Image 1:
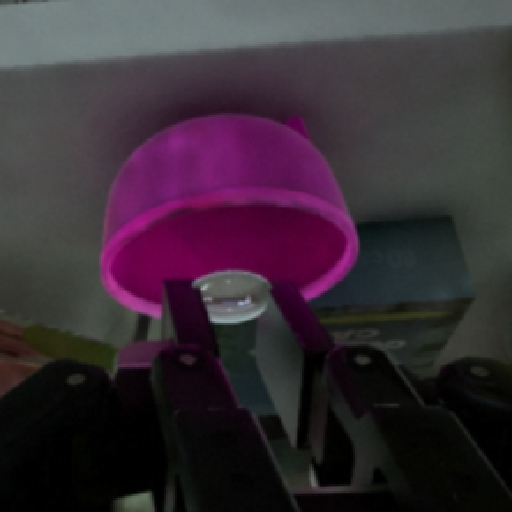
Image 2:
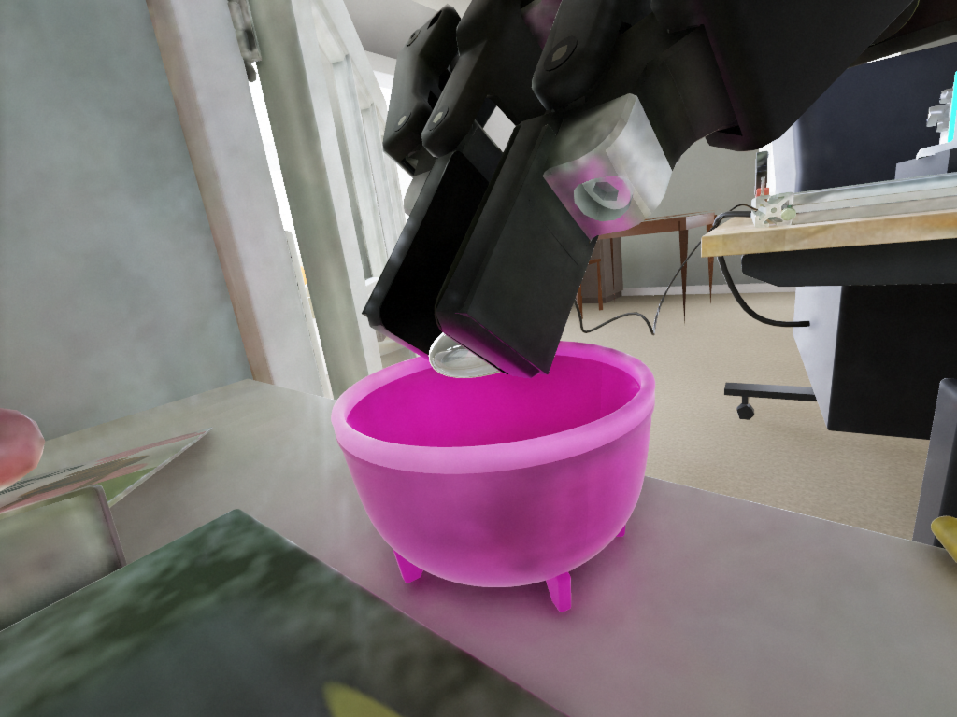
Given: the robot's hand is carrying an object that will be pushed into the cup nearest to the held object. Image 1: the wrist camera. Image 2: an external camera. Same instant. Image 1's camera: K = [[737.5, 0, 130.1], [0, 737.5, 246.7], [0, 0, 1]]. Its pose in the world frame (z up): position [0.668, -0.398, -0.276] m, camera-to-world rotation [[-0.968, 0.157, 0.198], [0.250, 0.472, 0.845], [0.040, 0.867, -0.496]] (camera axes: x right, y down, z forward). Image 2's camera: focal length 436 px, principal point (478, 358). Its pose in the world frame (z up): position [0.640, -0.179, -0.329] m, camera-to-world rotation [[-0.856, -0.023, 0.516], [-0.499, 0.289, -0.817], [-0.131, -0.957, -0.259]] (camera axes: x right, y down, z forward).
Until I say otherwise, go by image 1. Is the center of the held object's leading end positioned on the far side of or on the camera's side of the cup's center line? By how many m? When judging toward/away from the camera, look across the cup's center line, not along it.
0.0005 m to the far side
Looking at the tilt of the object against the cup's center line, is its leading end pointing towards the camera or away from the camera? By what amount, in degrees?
3° towards
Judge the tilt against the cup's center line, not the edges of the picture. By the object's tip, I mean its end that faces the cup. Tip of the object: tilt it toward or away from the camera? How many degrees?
Away, 3°
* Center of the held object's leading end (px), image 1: (227, 283)
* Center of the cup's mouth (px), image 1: (228, 269)
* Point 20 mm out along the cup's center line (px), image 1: (238, 351)
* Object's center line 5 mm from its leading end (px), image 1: (229, 304)
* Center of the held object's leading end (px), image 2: (483, 363)
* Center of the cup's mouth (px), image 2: (489, 379)
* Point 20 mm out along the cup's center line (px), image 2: (475, 274)
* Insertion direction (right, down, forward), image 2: [0.13, 0.96, 0.26]
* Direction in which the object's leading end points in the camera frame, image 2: [0.19, 0.94, 0.29]
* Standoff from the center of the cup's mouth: 0.0033 m
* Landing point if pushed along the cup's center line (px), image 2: (485, 380)
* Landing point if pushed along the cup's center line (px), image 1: (226, 271)
